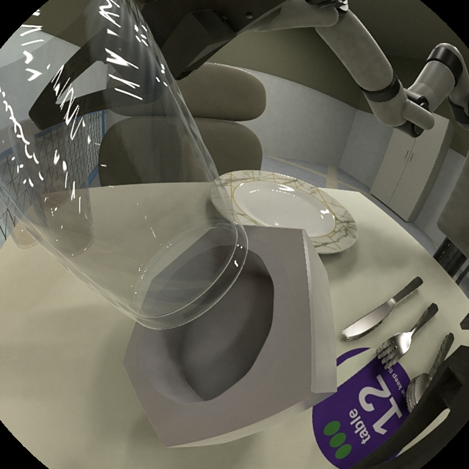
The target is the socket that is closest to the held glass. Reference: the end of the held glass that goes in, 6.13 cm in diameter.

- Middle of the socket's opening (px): (193, 315)
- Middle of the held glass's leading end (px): (185, 268)
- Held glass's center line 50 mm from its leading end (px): (105, 166)
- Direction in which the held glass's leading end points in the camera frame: [0.46, 0.73, 0.50]
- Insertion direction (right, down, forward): [0.57, 0.62, 0.54]
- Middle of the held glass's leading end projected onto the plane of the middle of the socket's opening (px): (197, 278)
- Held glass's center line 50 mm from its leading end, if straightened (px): (87, 182)

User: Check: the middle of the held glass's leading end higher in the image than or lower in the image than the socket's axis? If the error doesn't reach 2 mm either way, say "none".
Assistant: Higher

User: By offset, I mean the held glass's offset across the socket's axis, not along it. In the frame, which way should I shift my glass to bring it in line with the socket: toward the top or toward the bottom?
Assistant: bottom

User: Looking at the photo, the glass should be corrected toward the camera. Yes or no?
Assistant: Yes

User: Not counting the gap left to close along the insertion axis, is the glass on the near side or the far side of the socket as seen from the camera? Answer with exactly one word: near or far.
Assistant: far

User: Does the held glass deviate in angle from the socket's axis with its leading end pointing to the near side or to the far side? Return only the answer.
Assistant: Far side

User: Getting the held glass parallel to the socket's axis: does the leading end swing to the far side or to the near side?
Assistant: Near side

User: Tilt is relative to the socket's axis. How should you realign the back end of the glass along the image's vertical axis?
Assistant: Tilt it down

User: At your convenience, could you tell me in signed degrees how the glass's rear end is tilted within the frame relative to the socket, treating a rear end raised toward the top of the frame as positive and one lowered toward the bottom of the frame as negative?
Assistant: +9°
